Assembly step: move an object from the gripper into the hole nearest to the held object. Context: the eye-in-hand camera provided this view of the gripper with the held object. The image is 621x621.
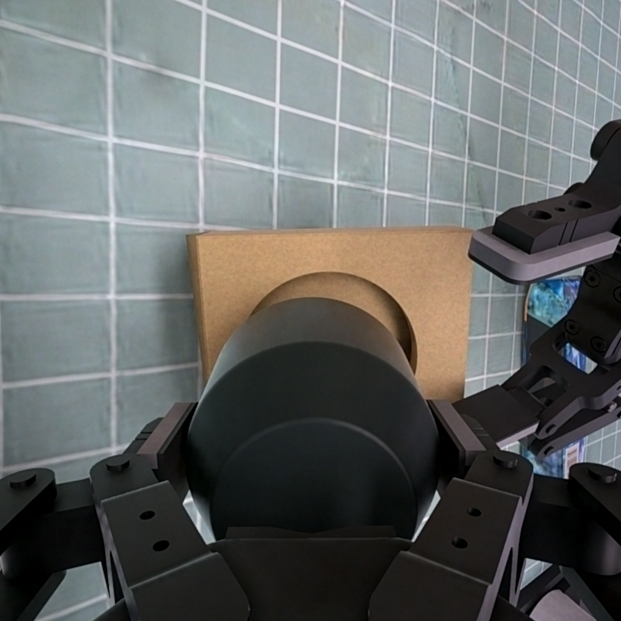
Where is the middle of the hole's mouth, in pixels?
(327, 360)
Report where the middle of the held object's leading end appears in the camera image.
(312, 395)
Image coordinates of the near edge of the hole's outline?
(322, 271)
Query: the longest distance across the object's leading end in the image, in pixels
200
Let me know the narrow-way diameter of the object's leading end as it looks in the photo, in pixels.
187
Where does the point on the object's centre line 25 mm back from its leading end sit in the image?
(312, 425)
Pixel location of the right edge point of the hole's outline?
(417, 354)
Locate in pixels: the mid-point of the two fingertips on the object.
(311, 426)
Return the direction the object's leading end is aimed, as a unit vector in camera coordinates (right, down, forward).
[0.00, -0.22, 0.98]
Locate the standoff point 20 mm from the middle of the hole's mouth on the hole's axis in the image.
(329, 378)
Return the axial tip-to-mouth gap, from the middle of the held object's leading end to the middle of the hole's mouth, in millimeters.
25.3
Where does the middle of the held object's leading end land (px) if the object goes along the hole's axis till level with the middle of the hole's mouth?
(311, 370)
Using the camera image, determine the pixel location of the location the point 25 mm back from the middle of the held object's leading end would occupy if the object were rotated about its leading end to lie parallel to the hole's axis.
(312, 427)
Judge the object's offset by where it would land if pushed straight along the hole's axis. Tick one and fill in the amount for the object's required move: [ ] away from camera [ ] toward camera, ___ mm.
Toward camera, 4.4 mm
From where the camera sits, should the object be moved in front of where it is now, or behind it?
in front
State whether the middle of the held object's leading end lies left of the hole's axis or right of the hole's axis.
left
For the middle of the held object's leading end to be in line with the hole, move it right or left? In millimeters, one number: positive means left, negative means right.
-7.2
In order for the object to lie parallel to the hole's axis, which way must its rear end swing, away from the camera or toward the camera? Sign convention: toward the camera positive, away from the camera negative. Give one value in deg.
-1.3
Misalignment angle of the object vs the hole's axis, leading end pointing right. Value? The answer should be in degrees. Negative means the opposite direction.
-0.1
